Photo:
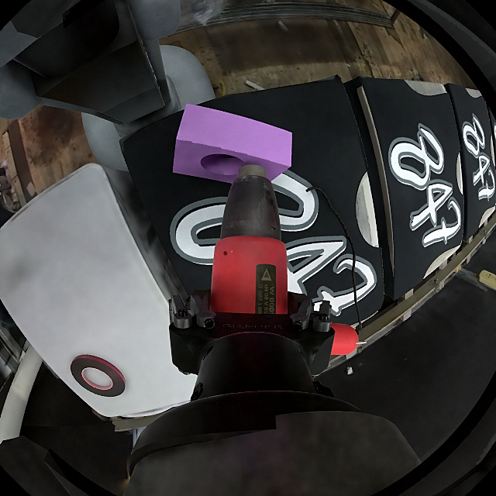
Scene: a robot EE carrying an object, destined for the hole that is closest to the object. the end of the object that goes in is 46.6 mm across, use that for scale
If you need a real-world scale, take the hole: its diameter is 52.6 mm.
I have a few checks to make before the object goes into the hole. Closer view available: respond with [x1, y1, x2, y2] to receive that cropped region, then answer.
[160, 120, 380, 340]
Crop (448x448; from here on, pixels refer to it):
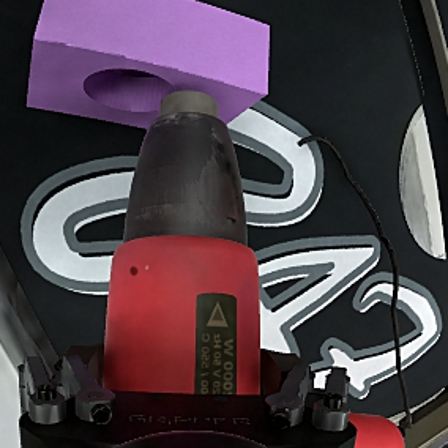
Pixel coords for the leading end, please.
(188, 104)
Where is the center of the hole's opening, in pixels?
(129, 91)
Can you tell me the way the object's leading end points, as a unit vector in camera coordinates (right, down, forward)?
[0.03, -0.98, 0.19]
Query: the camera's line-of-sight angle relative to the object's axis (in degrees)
60°
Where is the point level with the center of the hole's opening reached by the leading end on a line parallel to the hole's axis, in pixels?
(189, 96)
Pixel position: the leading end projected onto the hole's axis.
(128, 100)
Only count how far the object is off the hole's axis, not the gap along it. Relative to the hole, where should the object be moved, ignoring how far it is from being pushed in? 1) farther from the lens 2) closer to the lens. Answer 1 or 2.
1
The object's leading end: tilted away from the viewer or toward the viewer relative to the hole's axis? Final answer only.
Away
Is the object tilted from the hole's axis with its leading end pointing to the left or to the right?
Left
